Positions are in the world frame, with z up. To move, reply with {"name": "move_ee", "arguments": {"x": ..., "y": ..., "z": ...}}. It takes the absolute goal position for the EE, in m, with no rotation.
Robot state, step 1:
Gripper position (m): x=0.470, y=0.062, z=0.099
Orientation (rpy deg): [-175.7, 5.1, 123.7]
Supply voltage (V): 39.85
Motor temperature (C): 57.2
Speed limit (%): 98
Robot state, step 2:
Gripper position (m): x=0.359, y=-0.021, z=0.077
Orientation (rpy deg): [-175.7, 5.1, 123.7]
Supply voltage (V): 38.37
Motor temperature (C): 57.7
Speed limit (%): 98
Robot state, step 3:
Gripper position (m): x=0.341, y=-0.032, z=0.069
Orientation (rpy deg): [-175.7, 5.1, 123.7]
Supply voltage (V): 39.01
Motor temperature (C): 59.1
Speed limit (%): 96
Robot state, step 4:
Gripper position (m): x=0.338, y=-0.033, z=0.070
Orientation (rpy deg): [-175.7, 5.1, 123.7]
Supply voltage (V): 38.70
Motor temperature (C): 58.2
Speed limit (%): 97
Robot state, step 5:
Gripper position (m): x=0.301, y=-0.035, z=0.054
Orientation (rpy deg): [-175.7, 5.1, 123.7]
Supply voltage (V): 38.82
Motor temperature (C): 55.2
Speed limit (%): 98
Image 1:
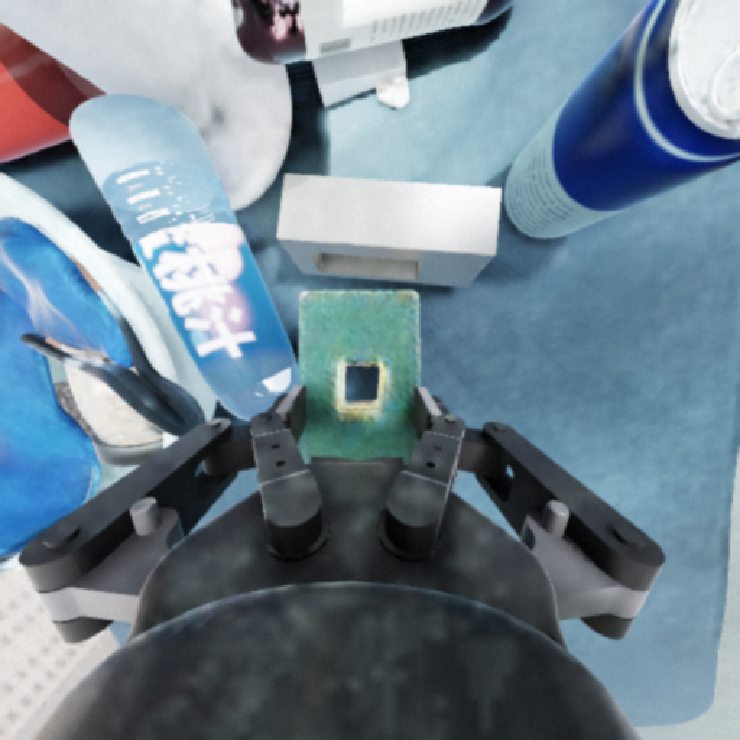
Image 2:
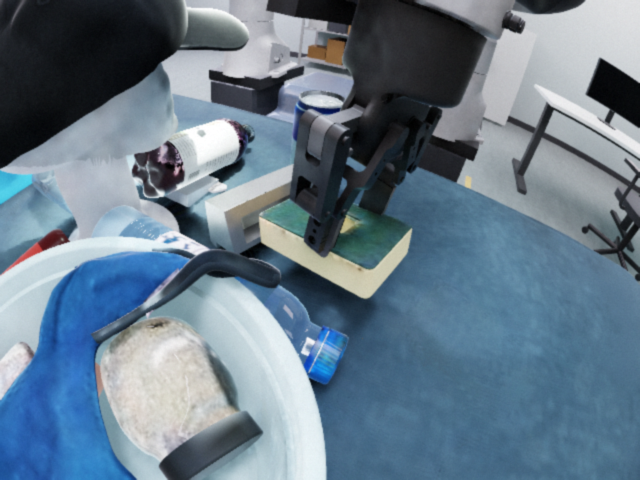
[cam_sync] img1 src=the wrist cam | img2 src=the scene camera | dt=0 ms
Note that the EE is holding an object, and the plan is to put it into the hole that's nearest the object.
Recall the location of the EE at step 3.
x=0.341, y=-0.032, z=0.069
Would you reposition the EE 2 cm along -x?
{"name": "move_ee", "arguments": {"x": 0.281, "y": -0.035, "z": 0.054}}
